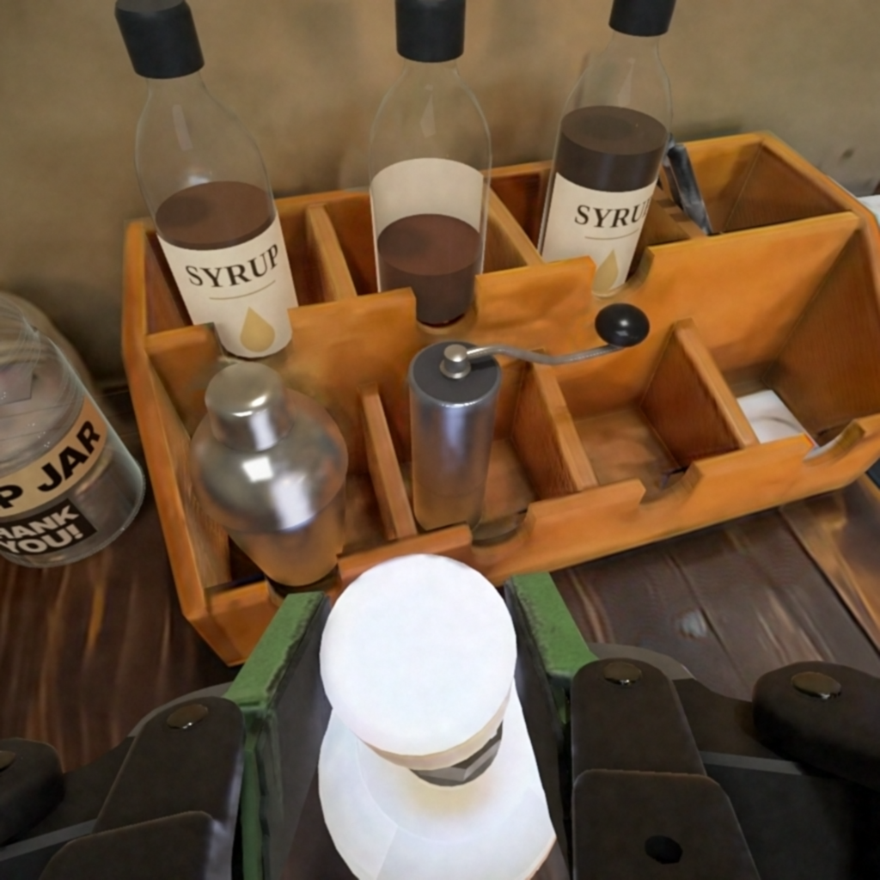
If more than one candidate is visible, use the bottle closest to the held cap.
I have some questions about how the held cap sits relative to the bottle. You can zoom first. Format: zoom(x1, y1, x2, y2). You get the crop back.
zoom(230, 530, 560, 860)
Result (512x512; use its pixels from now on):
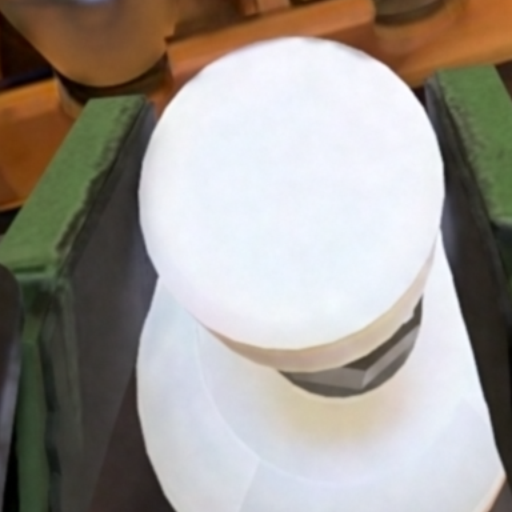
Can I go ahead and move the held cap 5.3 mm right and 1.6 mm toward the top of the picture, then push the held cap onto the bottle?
Not yet. Tilt the held cap's top 4.5° right and 2.5° toward the top of the picture, pivoting on its bottom. Then make that move, and slide it straight on.
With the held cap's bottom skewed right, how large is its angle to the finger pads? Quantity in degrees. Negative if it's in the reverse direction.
1.2
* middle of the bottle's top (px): x=340, y=271
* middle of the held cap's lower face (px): x=304, y=221
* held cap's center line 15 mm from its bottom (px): x=293, y=187
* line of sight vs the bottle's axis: 13.7°
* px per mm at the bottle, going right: 6.5
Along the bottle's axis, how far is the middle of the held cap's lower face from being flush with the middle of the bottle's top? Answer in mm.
Unclear from nearly end-on: about 20 to 36 mm. A side view would help.
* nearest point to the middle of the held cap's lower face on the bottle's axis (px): x=346, y=208
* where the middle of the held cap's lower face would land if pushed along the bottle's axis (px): x=304, y=283
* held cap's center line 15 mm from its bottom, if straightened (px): x=304, y=181
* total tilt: 5.2°
